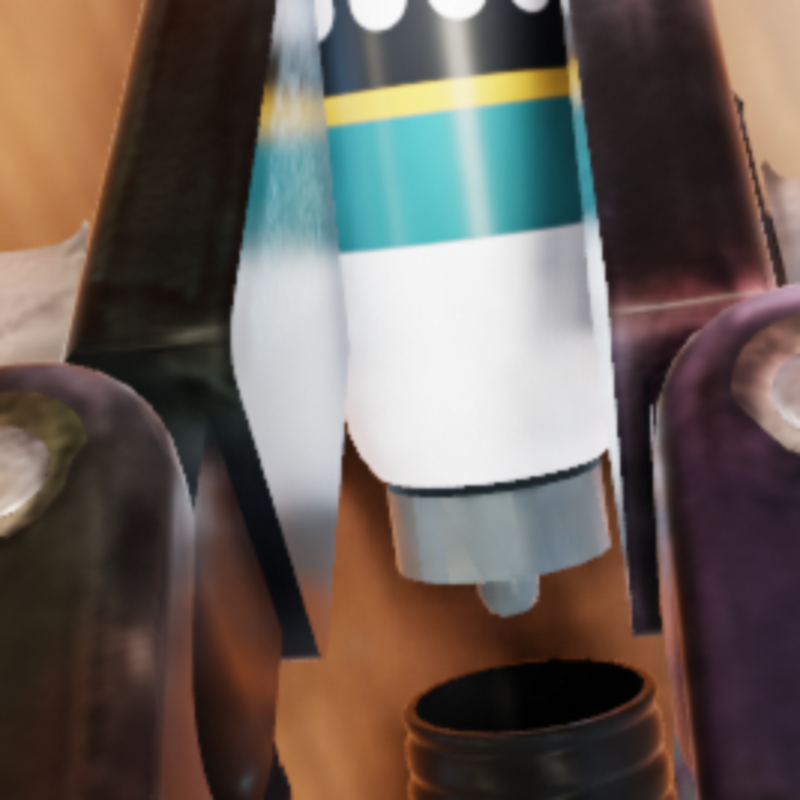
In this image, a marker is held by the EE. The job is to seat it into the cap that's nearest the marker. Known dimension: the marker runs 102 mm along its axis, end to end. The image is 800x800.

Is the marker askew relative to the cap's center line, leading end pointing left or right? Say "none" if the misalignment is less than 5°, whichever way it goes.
none

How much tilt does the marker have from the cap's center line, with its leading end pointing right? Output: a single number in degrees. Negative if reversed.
0

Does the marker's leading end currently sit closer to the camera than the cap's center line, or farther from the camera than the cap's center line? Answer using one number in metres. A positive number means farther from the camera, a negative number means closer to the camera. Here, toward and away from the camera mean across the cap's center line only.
-0.0018

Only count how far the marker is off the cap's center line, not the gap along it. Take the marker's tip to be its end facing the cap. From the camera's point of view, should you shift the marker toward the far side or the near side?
The far side
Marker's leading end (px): (512, 615)
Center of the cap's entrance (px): (528, 694)
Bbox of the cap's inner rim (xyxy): [413, 660, 643, 732]
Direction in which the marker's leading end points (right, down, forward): [0.13, 0.99, 0.11]
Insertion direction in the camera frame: [0.12, 0.99, 0.10]
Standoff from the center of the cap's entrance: 0.0054 m
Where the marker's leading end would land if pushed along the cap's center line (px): (523, 703)
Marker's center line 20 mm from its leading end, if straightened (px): (470, 282)
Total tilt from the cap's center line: 1°
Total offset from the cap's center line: 0.0018 m
